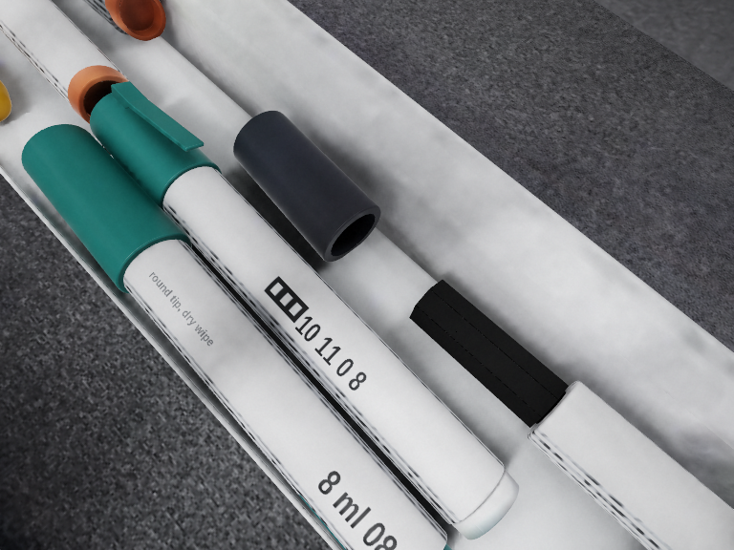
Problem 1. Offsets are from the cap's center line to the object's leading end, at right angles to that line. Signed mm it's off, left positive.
-2.5 mm
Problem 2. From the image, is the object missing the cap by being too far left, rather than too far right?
No
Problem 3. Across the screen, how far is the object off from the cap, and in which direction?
2.5 mm to the right
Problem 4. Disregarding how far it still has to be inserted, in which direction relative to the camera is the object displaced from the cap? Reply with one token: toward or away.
away
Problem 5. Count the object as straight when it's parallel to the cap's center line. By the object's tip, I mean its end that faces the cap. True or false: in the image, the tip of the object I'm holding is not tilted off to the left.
False
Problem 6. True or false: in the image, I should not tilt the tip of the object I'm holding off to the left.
True
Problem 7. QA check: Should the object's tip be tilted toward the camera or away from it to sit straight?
The tip should be tilted 6° toward the camera.
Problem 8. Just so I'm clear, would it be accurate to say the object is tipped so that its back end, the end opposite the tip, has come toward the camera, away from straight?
Yes
